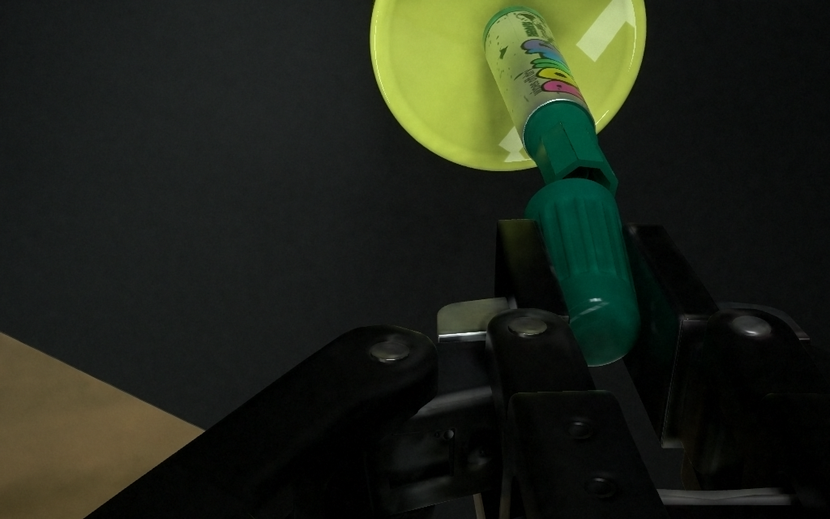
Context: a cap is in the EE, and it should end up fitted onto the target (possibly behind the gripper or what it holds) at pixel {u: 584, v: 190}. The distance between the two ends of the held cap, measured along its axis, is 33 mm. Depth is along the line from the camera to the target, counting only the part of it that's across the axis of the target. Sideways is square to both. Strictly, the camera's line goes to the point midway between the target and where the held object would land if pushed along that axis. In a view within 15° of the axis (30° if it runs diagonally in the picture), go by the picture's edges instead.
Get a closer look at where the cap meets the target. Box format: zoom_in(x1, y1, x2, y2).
zoom_in(360, 50, 690, 380)
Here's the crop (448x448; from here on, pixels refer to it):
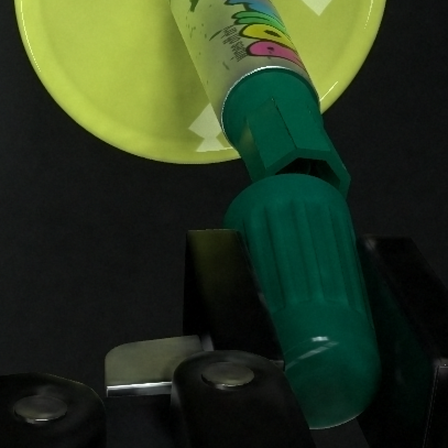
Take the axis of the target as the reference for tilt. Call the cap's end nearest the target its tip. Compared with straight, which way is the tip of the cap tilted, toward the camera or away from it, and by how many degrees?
Toward the camera, 9.7°
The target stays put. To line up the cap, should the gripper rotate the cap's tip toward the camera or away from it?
Rotate the tip 9.7° away from the camera.
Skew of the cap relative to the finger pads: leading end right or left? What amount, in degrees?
right, 1.4 degrees
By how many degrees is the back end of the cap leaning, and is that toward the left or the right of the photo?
6.0°, toward the left.
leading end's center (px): (284, 225)
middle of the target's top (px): (305, 190)
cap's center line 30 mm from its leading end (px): (316, 376)
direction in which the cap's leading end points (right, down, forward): [0.00, -0.62, 0.78]
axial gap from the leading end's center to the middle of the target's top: 9.5 mm
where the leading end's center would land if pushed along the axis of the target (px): (273, 197)
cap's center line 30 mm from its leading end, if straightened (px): (328, 335)
